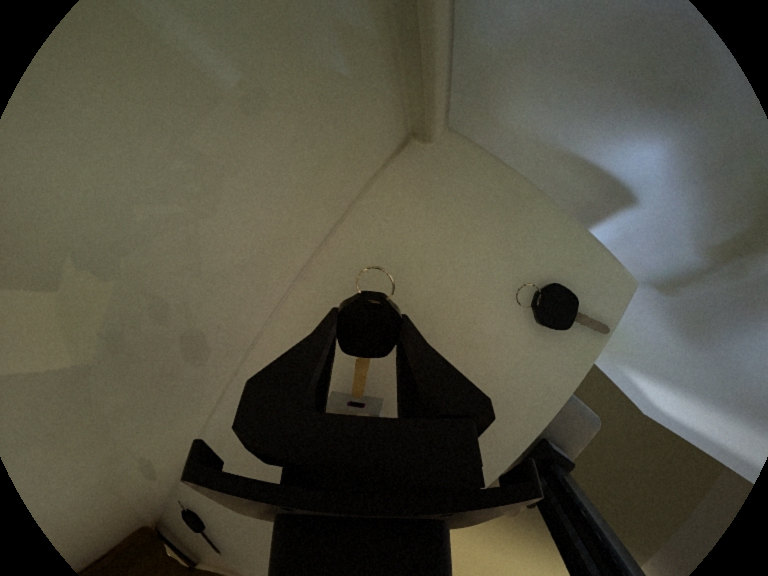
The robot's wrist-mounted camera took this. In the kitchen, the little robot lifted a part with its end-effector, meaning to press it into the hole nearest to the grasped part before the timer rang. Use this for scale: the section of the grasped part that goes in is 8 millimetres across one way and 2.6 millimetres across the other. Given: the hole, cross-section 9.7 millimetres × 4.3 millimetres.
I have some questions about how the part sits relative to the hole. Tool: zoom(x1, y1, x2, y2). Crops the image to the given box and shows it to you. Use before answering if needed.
zoom(320, 350, 420, 450)
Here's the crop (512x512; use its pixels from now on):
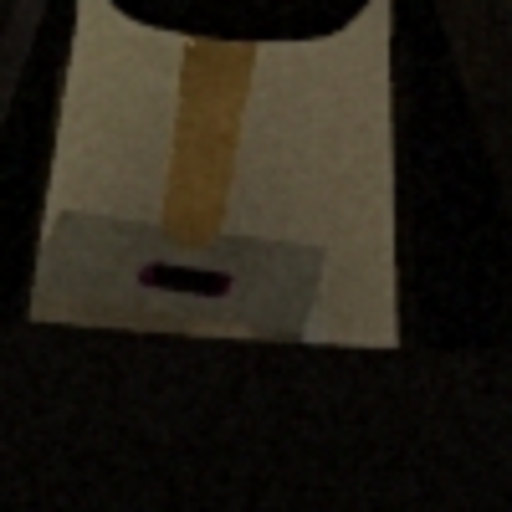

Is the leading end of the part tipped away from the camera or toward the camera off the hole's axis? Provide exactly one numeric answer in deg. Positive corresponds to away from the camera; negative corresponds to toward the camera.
12

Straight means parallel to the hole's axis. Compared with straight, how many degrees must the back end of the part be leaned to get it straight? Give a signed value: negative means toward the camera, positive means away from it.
+12°

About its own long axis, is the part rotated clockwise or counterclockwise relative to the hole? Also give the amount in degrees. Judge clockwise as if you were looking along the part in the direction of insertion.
Hard to tell from this view: probably between 9 deg clockwise and 22 deg counterclockwise. A closer look or another angle would help.

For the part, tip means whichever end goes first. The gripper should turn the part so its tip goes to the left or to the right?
So the tip goes to the right.

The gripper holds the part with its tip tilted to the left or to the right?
The tip is tilted to the left.
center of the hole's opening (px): (185, 279)
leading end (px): (188, 244)
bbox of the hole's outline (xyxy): [146, 266, 224, 293]
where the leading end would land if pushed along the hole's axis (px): (189, 291)
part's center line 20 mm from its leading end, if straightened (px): (184, 114)
